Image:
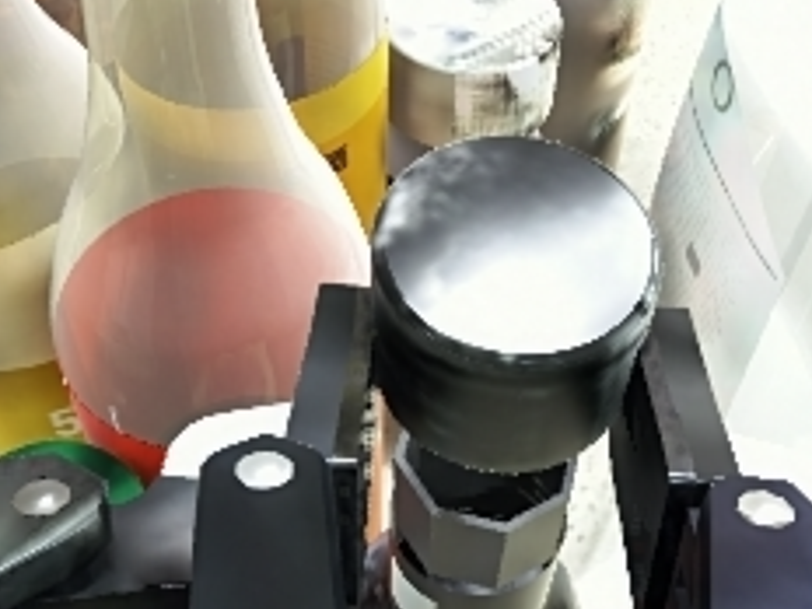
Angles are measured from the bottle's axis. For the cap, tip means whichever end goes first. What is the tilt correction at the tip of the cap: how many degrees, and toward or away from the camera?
3.3° toward the camera
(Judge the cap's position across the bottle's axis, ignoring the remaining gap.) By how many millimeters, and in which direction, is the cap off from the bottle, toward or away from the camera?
1.0 mm toward the camera
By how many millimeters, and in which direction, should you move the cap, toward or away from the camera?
1.0 mm away from the camera
